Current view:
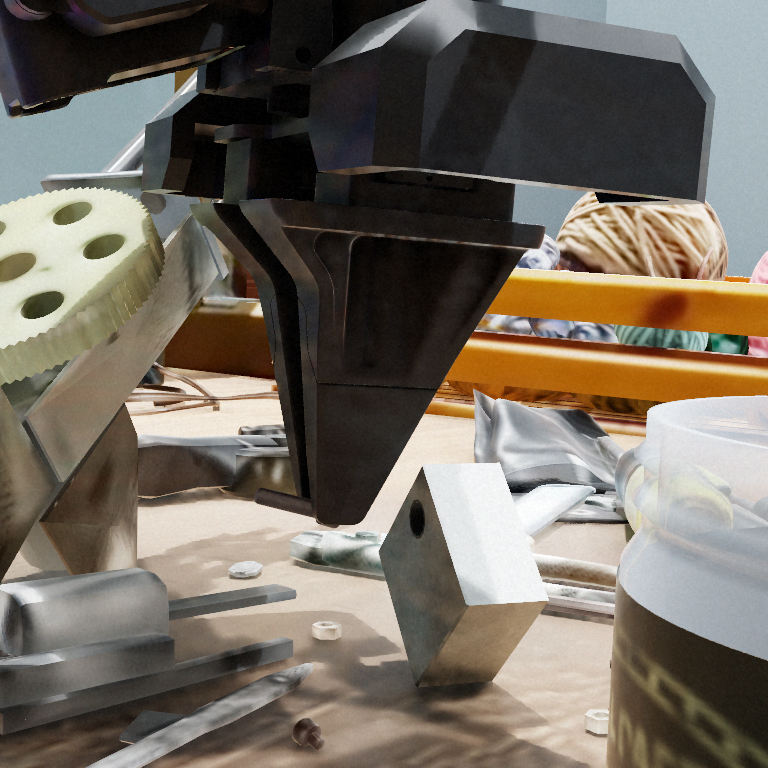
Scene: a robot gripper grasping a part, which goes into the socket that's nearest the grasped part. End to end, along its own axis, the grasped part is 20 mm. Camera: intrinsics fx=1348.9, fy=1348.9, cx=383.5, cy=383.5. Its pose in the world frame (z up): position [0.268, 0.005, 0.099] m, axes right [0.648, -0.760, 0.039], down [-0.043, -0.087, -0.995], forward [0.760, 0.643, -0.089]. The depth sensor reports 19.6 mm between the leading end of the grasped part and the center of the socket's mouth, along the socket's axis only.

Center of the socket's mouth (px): [417, 519]
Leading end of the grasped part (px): [339, 515]
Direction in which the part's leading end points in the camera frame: [0.91, 0.25, 0.34]
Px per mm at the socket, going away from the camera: 1.7
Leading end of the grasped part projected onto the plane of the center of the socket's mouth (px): [418, 512]
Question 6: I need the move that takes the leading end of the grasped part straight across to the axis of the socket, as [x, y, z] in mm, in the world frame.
[0.2, 0.4, -1.7]
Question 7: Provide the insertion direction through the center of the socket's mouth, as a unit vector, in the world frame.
[0.88, -0.47, 0.00]
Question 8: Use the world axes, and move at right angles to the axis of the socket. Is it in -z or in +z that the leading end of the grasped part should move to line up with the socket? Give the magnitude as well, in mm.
-z, 1.7 mm
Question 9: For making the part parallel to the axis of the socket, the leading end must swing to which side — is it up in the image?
Yes
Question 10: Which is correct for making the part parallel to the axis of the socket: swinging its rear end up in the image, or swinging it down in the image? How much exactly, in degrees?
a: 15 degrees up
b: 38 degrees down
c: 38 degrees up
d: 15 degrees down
d
